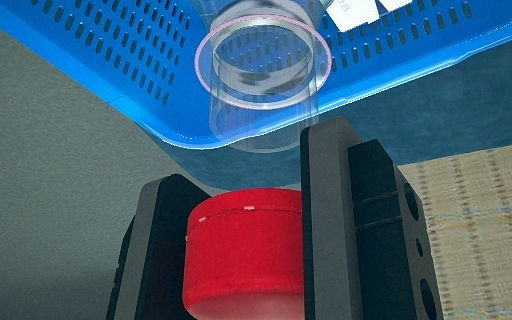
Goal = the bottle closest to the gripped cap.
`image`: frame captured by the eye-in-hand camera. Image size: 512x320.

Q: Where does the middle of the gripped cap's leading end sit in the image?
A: (267, 225)

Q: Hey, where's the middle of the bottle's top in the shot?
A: (263, 123)

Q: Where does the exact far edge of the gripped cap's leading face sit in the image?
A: (268, 255)

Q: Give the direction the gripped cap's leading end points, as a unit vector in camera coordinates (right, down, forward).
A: [0.02, -0.85, 0.53]

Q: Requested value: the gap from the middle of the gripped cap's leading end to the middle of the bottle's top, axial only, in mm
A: 26.3 mm

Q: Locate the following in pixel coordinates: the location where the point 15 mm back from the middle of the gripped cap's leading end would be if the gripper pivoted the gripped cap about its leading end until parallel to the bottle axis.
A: (269, 303)

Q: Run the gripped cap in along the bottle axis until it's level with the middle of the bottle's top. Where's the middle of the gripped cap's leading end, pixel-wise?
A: (266, 116)

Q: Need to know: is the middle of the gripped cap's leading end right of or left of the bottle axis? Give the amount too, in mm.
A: Right, 0.6 mm

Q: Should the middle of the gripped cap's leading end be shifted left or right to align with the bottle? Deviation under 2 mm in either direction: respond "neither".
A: neither

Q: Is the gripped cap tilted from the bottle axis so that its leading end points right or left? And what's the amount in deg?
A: Right, 1°

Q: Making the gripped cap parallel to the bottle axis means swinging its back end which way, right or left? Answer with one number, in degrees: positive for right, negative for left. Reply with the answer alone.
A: +1

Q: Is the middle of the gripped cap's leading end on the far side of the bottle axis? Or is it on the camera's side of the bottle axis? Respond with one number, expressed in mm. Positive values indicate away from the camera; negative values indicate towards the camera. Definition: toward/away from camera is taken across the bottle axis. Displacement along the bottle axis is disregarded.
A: -2.7
